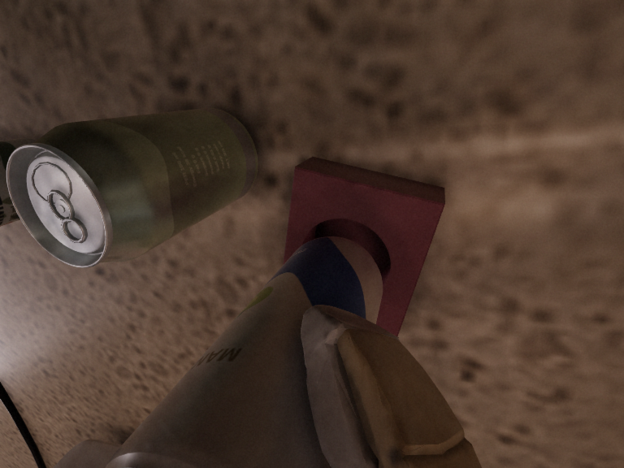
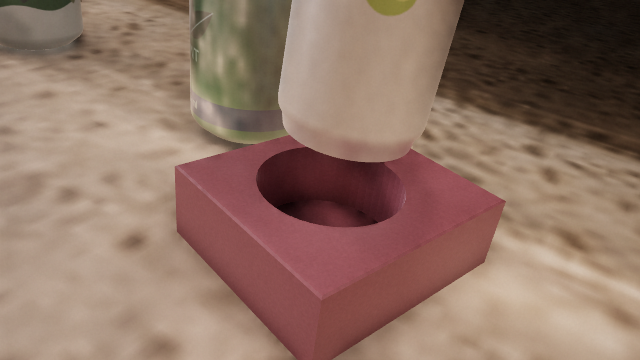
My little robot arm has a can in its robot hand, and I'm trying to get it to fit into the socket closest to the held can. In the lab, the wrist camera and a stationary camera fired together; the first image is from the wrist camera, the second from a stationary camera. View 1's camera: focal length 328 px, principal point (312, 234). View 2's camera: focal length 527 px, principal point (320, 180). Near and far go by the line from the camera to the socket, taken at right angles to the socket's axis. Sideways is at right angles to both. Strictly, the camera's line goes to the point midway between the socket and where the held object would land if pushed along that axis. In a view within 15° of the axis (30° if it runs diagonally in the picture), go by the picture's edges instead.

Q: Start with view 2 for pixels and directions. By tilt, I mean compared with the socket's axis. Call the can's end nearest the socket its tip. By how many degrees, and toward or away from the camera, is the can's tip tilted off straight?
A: 1.8 degrees, toward the camera.
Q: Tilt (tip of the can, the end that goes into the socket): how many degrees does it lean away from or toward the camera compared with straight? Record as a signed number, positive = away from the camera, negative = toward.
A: -1.8°
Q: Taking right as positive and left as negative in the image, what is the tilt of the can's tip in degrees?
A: -3.6°
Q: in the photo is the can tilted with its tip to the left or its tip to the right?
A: left
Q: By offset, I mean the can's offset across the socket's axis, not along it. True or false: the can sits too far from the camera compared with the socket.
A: True
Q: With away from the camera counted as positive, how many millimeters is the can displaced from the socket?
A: 1 mm
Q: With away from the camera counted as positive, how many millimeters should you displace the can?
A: -1 mm
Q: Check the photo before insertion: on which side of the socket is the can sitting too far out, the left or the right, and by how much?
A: The right, 3 mm
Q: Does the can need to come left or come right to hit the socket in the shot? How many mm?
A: Left, 3 mm
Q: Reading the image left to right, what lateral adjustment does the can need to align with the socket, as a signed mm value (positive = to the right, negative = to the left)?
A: -3 mm
